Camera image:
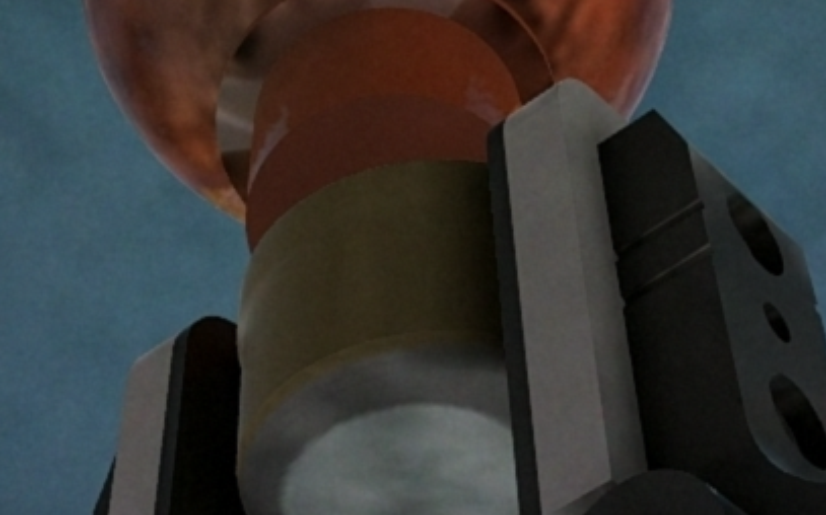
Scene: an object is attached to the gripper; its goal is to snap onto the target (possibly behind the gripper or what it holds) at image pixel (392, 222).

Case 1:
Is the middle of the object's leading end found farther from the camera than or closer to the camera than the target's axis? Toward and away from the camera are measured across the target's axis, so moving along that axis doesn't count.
Closer

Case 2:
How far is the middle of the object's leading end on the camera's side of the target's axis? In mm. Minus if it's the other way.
+1.7

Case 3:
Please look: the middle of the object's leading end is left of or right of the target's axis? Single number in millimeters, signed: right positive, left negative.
+3.3

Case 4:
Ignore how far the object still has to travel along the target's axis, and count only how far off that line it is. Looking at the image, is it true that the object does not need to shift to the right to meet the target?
Yes

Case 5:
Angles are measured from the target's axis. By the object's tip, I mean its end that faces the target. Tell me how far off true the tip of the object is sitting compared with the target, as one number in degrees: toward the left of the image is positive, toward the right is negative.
-2°

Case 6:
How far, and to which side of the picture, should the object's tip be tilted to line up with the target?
2° to the left

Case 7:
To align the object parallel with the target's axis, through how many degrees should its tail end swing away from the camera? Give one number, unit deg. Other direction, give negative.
-12

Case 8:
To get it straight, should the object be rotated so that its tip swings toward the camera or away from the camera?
Away from the camera

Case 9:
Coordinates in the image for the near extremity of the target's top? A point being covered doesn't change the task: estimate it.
(384, 92)

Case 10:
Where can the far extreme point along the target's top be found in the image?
(401, 343)

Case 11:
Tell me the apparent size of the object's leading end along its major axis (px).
394

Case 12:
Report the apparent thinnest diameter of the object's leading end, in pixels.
274

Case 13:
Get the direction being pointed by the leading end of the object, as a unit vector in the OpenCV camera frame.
[-0.07, -0.62, 0.78]

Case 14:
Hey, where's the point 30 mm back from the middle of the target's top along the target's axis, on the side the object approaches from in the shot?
(403, 445)

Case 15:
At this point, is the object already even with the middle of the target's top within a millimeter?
No

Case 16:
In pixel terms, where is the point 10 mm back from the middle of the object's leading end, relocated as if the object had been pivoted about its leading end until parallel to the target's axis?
(445, 380)

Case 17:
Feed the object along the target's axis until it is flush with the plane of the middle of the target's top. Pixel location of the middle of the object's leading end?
(430, 203)

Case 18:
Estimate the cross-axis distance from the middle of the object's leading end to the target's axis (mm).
3.7
